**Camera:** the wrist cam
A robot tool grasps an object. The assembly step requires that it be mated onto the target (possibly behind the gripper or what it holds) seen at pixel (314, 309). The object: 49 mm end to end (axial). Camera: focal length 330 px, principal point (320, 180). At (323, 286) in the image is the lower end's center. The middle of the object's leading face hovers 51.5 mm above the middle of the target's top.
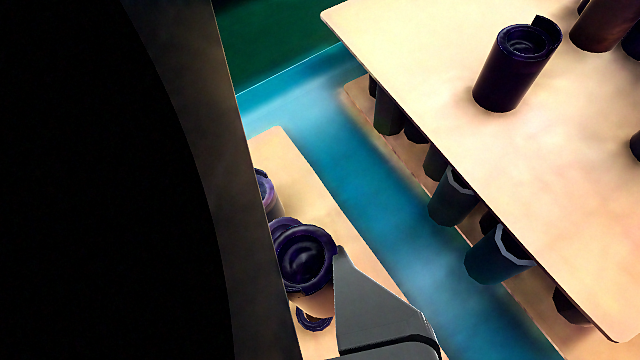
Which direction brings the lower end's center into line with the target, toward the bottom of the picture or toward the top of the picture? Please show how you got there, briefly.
Lower end at (323, 286), target at (314, 309)
Gap along the axis ≈ 51.5 mm
Pushed straight on, it lands at (329, 300)
Its miss has a component of 9.0 px toward the top of the picture
Scale that way ≈ 1.65 px/mm
Offset = 9.0 / 1.65 = 5.5 mm
So: Down
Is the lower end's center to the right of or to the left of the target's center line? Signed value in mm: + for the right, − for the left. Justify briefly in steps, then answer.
Lower end at (323, 286), target at (314, 309)
Gap along the axis ≈ 51.5 mm
Pushed straight on, it lands at (329, 300)
Its miss has a component of 15.3 px to the right
Scale that way ≈ 1.55 px/mm
Offset = 15.3 / 1.55 = 9.9 mm
So: 9.9
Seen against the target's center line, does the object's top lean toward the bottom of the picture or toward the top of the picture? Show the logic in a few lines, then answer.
Lower end at (323, 286)
30 mm back along its center line: (308, 268)
If it were straight, that would be at (319, 273)
The difference has a component of 6.2 px toward the top of the picture
At about 2.35 px/mm, that's 6.2 / 2.35 = 2.6 mm
Its top leans asin(2.6 / 30) = 5° that way, so its lower end points toward the bottom of the picture
So: Up
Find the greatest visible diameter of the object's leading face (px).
62 px
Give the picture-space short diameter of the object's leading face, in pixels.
57 px
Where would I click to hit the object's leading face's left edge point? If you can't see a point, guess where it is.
(295, 288)
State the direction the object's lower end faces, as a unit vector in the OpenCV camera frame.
[0.23, 0.53, 0.82]
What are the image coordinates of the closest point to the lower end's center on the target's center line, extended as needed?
(304, 297)
